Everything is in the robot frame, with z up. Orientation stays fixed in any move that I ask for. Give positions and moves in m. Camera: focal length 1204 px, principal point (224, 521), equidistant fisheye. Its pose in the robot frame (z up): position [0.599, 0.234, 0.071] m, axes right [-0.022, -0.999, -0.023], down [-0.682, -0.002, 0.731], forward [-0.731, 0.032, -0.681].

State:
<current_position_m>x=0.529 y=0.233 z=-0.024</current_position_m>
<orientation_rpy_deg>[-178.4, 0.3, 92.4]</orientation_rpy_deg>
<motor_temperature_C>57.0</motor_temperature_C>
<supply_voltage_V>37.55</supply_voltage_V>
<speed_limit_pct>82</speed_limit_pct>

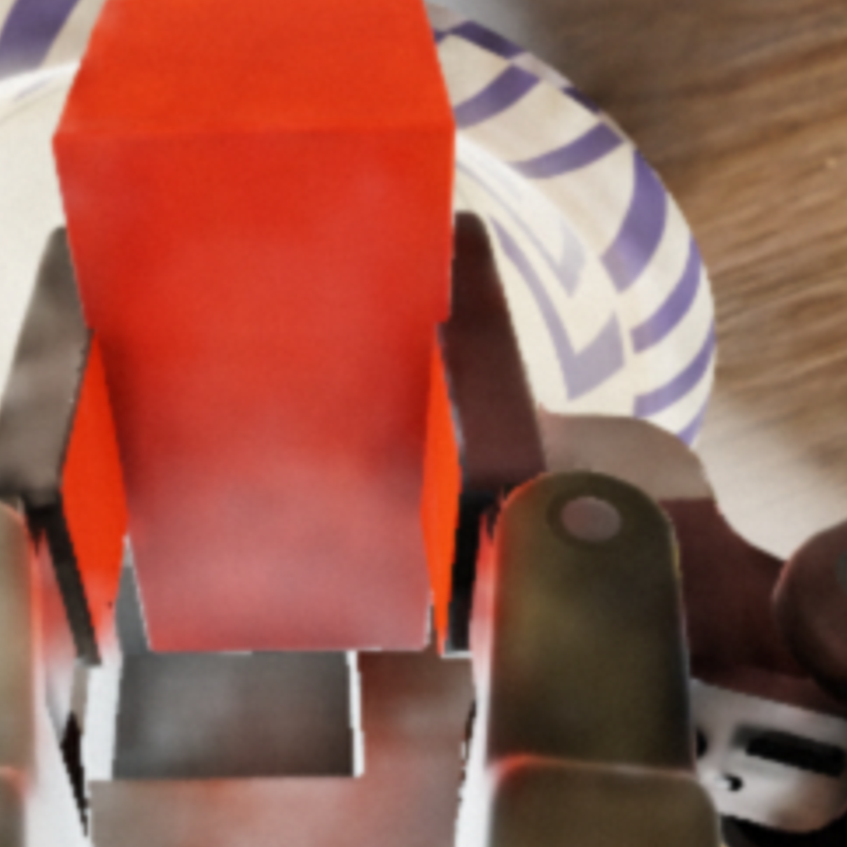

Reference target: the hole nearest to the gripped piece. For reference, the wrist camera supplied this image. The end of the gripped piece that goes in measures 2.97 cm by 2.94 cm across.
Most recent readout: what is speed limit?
82%

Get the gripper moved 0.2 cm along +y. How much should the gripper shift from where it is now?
x=0.000 y=0.002 z=0.000
